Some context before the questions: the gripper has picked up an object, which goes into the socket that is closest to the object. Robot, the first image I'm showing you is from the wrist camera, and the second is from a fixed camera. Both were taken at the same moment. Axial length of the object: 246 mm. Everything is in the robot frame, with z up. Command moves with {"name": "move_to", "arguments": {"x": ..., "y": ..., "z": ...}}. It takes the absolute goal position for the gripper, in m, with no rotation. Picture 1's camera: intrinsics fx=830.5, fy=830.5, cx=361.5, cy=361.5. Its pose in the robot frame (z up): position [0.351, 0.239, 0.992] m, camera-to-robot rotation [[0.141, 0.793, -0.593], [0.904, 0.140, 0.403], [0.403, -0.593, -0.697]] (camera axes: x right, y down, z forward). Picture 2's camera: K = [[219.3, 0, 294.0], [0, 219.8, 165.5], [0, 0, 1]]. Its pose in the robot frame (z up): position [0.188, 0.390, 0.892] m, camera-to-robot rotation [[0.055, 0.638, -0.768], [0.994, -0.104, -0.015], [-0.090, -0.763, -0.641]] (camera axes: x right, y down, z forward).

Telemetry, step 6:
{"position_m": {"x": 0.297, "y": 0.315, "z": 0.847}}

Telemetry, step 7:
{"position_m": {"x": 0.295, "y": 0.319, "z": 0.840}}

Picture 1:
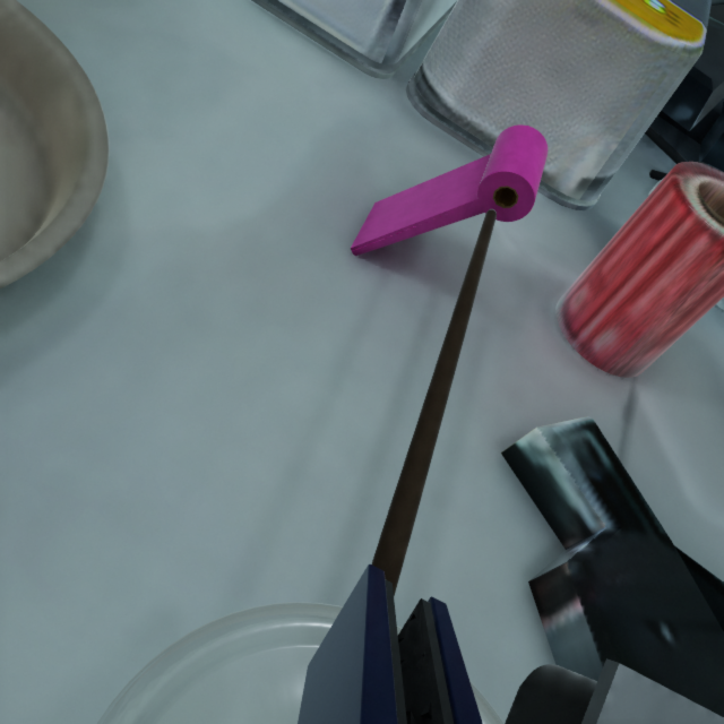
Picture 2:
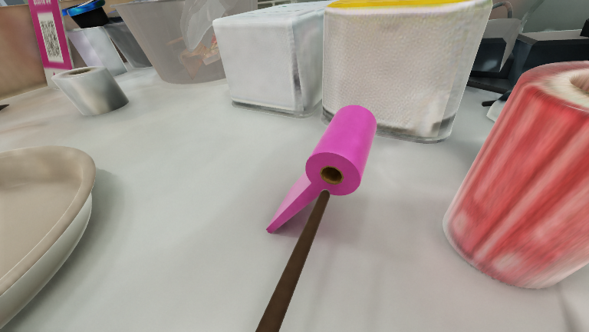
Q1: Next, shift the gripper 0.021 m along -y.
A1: {"name": "move_to", "arguments": {"x": 0.295, "y": 0.298, "z": 0.840}}

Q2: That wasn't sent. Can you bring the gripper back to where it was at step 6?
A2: {"name": "move_to", "arguments": {"x": 0.297, "y": 0.315, "z": 0.847}}
